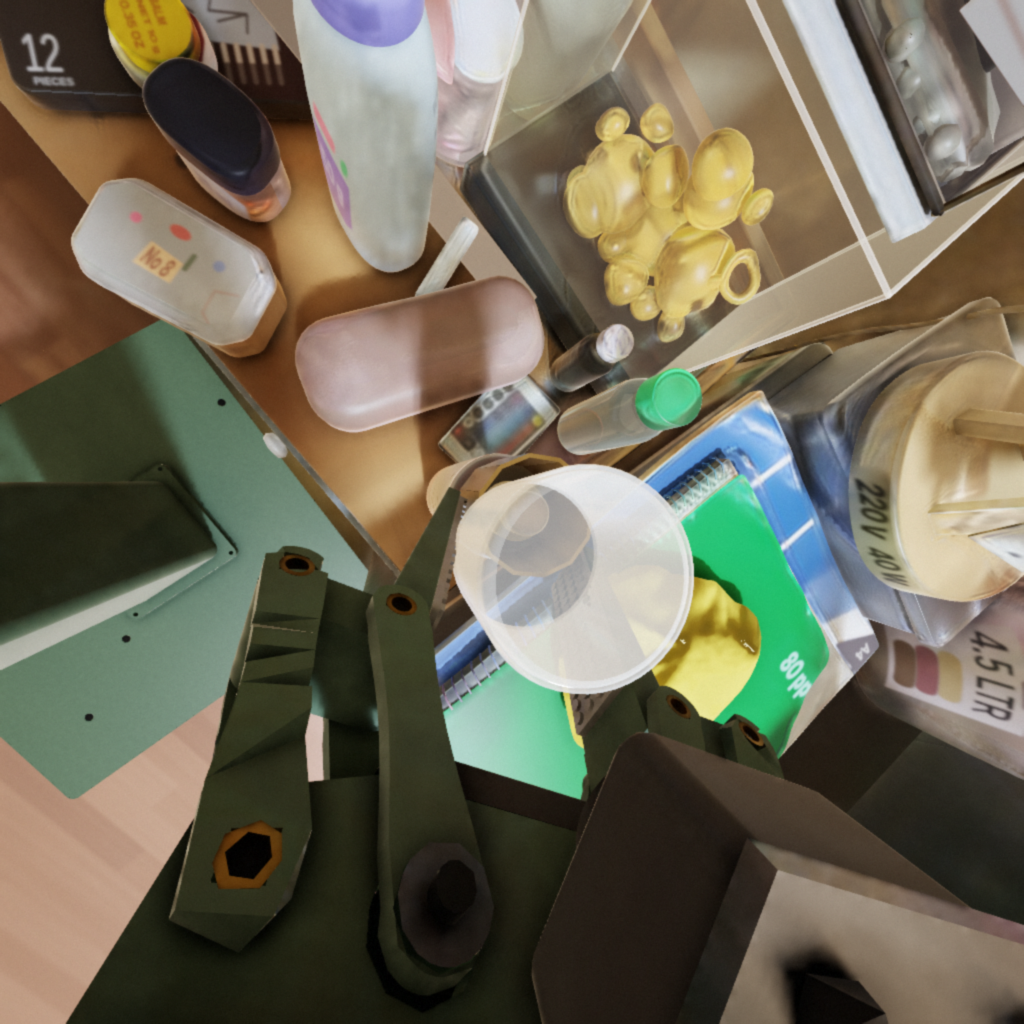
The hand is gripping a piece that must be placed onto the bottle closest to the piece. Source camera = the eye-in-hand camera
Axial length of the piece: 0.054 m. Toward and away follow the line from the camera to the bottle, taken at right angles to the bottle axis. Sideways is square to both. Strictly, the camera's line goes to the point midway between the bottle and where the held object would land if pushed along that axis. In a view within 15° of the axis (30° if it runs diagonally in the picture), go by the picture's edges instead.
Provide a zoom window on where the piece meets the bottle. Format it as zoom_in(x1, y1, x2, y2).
zoom_in(330, 400, 640, 710)
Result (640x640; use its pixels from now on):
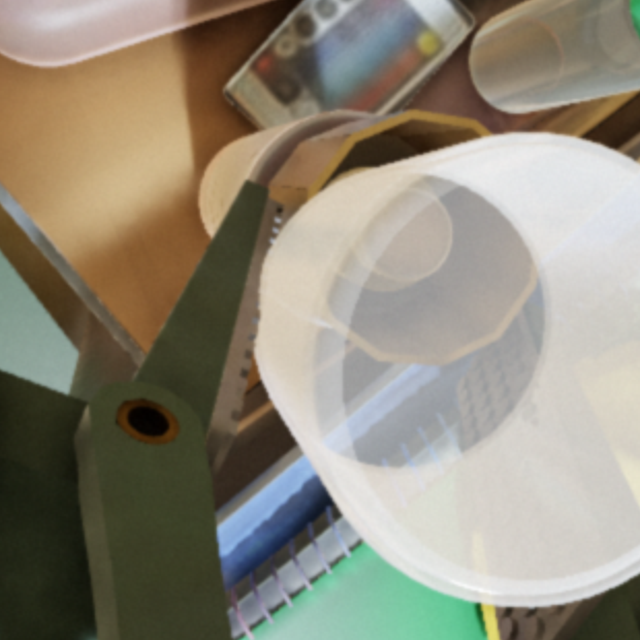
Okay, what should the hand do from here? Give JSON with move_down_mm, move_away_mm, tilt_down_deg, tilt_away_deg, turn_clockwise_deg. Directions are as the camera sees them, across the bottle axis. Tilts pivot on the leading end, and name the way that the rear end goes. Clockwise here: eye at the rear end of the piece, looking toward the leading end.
{"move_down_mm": -12.7, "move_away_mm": -0.2, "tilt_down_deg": 3, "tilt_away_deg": 4, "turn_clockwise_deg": 0}
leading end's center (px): (406, 319)
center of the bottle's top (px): (427, 239)
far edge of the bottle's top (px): (535, 285)
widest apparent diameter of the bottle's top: 255 px
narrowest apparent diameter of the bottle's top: 239 px
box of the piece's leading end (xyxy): [251, 166, 550, 474]
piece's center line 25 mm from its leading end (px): (455, 338)
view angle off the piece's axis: 15°
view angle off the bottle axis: 19°
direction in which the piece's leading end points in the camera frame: [-0.21, 0.00, 0.98]
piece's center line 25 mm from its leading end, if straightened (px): (464, 352)
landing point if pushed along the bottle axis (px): (398, 315)
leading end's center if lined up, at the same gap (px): (436, 242)
